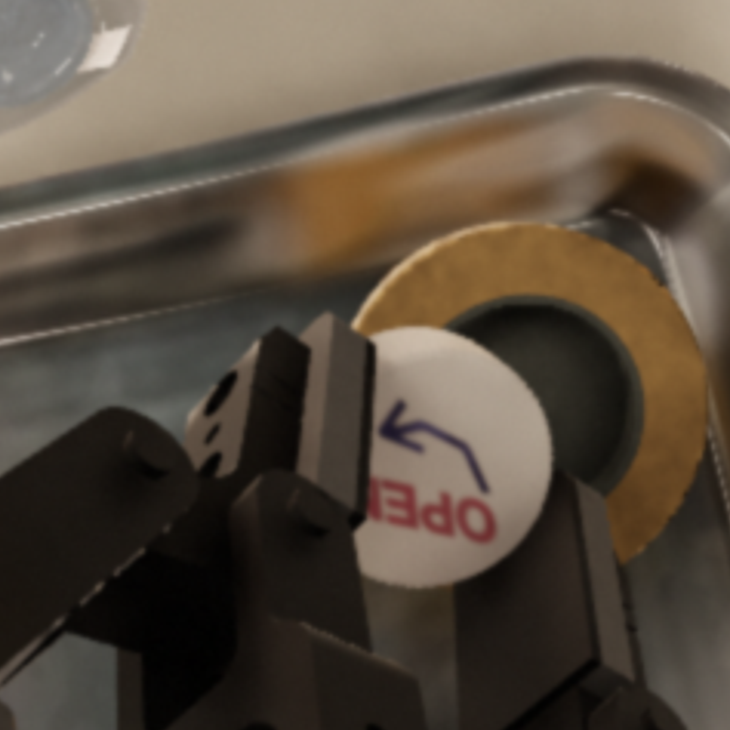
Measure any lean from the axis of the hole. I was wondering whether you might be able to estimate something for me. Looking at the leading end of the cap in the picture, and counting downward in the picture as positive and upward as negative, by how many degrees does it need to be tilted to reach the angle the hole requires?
+6°

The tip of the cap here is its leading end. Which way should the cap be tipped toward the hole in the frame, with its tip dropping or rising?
dropping

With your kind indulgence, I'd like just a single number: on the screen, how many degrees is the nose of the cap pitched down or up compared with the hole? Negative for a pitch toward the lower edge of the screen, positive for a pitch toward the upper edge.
+6°

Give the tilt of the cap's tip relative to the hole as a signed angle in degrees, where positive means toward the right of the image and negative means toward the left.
-13°

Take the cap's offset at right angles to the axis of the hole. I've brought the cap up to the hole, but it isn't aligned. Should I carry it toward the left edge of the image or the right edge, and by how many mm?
The right edge, 18.9 mm

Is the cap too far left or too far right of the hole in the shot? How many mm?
Left, 18.9 mm

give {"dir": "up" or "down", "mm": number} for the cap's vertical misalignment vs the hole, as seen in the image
{"dir": "up", "mm": 1.5}
